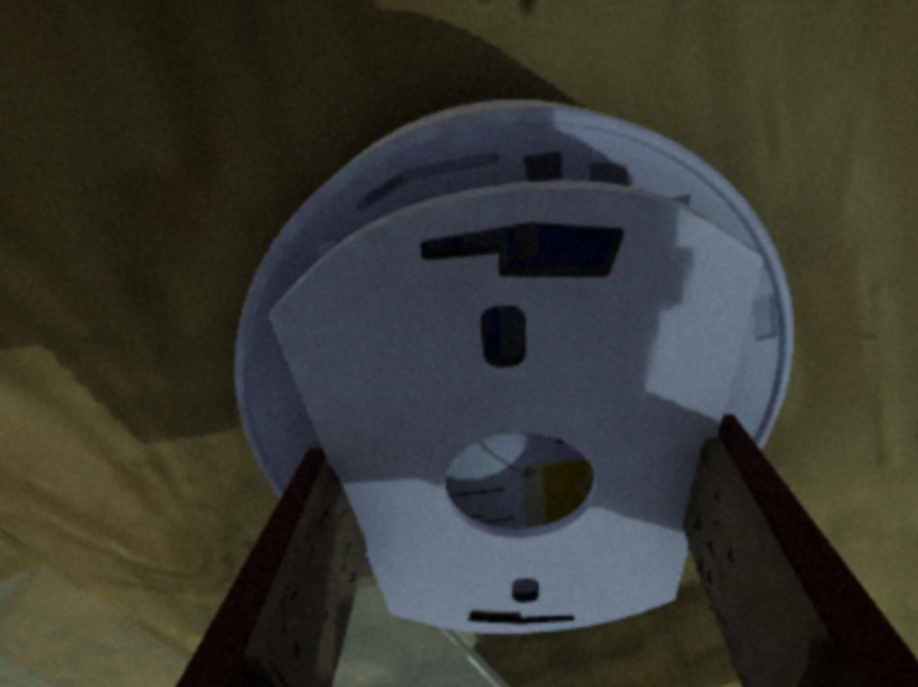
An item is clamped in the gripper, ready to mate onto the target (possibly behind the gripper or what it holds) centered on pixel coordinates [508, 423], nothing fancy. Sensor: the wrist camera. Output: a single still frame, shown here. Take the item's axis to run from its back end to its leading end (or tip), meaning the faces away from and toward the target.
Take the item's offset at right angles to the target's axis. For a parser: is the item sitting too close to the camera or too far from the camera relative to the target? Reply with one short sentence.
It is too far from the camera.
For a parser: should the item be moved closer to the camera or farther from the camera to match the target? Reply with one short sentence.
It should be moved closer to the camera.
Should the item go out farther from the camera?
No
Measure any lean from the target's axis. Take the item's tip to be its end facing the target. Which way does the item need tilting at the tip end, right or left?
Left
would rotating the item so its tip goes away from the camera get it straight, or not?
yes
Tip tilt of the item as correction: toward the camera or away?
As correction, the tip should be tilted 5° away from the camera.
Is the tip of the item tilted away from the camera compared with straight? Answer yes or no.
no
